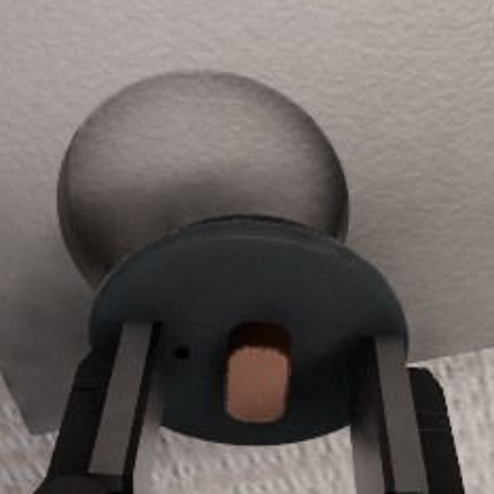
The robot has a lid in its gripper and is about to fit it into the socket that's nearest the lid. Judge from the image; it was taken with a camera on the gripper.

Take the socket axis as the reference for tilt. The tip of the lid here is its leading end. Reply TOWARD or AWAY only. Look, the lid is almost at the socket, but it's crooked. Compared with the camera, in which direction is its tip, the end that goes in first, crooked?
TOWARD
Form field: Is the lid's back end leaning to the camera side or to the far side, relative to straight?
The back end leans 16° to the far side.
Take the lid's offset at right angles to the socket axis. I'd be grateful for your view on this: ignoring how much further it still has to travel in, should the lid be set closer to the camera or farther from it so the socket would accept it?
closer
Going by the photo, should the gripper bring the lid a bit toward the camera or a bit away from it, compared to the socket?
A bit toward the camera, 9 mm.
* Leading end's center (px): (250, 308)
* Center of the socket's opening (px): (203, 216)
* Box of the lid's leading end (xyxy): [127, 212, 373, 385]
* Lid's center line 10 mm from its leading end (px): (248, 345)
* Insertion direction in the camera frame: [0.02, -0.52, 0.86]
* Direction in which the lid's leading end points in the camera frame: [0.03, -0.73, 0.68]
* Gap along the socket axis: 22 mm
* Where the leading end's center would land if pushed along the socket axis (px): (253, 258)
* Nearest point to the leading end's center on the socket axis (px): (194, 262)
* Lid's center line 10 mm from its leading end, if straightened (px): (248, 334)
